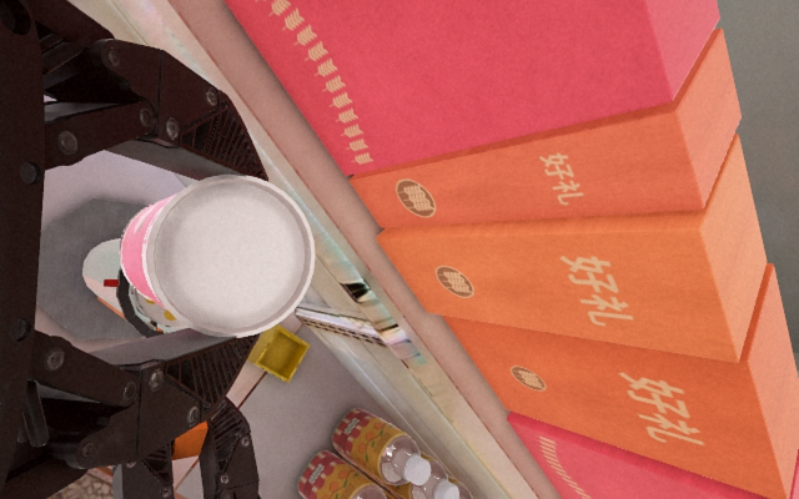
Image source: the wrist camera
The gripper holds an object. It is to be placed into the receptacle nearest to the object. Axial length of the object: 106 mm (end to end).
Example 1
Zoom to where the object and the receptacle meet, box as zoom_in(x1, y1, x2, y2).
zoom_in(40, 80, 340, 380)
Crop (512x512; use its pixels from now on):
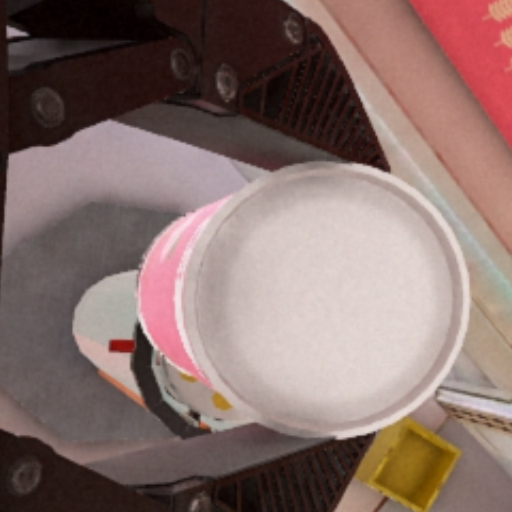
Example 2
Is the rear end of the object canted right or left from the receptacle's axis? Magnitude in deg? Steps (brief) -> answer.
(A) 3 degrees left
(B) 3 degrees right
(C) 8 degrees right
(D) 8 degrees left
Leading end at [243, 293]
50 mm back along its center line: [280, 295]
If it were straight, that would be at [289, 294]
The difference has a component of 9.6 px left
At about 3.73 px/mm, that's 9.6 / 3.73 = 2.6 mm
Its rear end leans asin(2.6 / 50) = 3° that way, so its leading end points right
Answer: A
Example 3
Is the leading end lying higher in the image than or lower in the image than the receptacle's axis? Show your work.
Leading end at [243, 293], receptacle at [250, 351]
Gap along the axis ≈ 44.8 mm
Pushed straight in, it lands at [211, 292]
Its miss has a component of 59.5 px up in the image
Scale that way ≈ 2.61 px/mm
Offset = 59.5 / 2.61 = 22.8 mm
Answer: higher
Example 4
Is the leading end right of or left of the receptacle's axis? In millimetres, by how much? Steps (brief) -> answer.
Leading end at [243, 293], receptacle at [250, 351]
Gap along the axis ≈ 44.8 mm
Pushed straight in, it lands at [211, 292]
Its miss has a component of 39.2 px left
Scale that way ≈ 2.85 px/mm
Offset = 39.2 / 2.85 = 13.8 mm
Answer: 13.8 mm left
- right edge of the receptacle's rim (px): [336, 346]
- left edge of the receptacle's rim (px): [152, 355]
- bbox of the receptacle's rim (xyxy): [153, 266, 335, 434]
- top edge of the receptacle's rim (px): [250, 266]
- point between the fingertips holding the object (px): [342, 299]
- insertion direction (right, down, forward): [-0.64, 0.00, 0.77]
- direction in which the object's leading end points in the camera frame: [-0.60, -0.01, 0.80]
